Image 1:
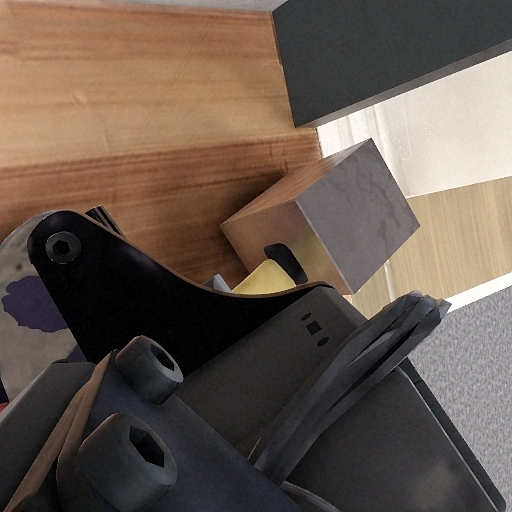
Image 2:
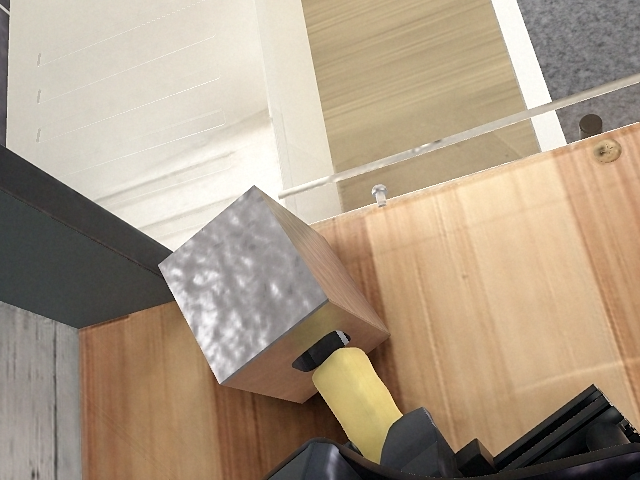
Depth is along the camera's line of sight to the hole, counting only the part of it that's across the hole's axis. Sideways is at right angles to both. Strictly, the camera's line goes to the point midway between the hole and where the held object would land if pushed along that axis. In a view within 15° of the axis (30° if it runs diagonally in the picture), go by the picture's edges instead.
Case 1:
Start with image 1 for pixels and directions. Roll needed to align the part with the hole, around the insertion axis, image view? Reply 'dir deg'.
cw 19.7
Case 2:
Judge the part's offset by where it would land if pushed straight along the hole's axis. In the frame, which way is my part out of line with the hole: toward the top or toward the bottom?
bottom
